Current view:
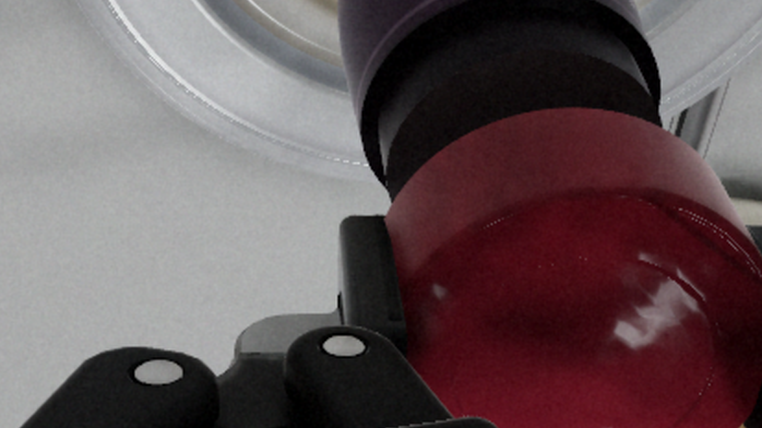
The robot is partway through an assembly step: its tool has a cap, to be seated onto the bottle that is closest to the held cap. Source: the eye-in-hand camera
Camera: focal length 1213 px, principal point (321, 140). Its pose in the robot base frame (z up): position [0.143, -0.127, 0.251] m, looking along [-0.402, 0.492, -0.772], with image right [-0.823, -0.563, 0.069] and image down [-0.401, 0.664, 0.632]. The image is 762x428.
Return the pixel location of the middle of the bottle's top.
(524, 164)
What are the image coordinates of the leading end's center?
(552, 264)
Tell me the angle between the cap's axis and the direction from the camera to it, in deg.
37.4°
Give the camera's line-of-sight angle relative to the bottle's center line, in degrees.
42.5°
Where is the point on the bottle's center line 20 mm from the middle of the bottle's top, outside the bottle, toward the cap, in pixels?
(553, 258)
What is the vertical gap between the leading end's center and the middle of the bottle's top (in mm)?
20.9 mm
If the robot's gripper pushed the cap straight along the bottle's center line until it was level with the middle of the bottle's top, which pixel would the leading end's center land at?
(522, 165)
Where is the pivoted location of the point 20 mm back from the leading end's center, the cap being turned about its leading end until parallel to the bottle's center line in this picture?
(587, 378)
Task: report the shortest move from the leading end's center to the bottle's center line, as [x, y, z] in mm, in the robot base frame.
[-0.1, -0.4, 0.0]
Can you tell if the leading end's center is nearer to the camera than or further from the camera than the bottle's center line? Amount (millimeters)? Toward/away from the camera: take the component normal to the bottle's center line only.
Further, 0.2 mm
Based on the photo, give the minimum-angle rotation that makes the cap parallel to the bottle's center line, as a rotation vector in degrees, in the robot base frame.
[-6, -8, 0]
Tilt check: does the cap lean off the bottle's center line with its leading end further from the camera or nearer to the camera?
Further
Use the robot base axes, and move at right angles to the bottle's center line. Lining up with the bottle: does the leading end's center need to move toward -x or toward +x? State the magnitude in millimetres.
-x, 0.1 mm
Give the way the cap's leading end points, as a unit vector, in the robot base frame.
[-0.14, 0.10, -0.99]
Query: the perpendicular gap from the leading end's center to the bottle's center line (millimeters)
0.4 mm
